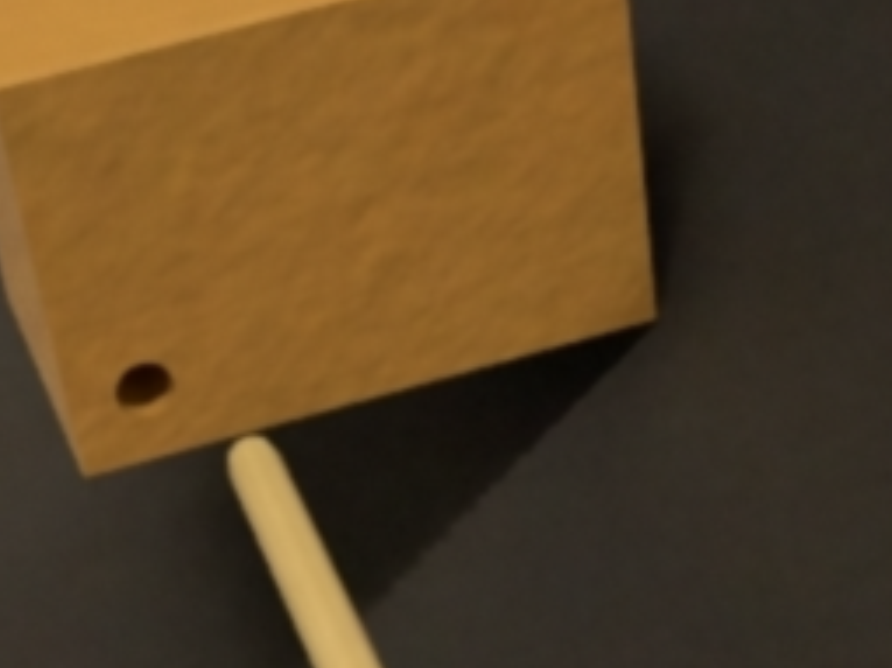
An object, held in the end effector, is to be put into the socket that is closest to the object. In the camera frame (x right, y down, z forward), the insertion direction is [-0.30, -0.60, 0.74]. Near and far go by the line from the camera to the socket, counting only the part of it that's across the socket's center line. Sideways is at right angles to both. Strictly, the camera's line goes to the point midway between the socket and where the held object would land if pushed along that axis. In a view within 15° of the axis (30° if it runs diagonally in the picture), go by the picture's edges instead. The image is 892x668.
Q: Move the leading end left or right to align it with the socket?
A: left

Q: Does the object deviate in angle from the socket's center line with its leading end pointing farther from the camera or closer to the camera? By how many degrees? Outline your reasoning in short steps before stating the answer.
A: If it were straight, the object would be seen about 32° from end-on
It's seen about 42° from end-on
Its back end leans 42 - 32 = 10° farther from the camera, so its leading end points closer to the camera
Answer: closer, 10°

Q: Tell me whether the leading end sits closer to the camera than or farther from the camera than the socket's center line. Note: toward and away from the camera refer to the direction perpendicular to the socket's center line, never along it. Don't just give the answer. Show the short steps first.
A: Leading end at (247, 449), socket at (145, 390)
Gap along the axis ≈ 27.9 mm
Pushed straight in, it lands at (155, 270)
Its miss has a component of 102.7 px closer to the camera
Scale that way ≈ 11.57 px/mm
Offset = 102.7 / 11.57 = 8.9 mm
Answer: closer
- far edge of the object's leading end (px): (255, 466)
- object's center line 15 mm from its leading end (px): (312, 591)
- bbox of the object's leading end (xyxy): [222, 428, 271, 469]
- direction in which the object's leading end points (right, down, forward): [-0.33, -0.72, 0.62]
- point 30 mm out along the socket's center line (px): (241, 590)
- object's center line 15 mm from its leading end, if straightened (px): (305, 560)
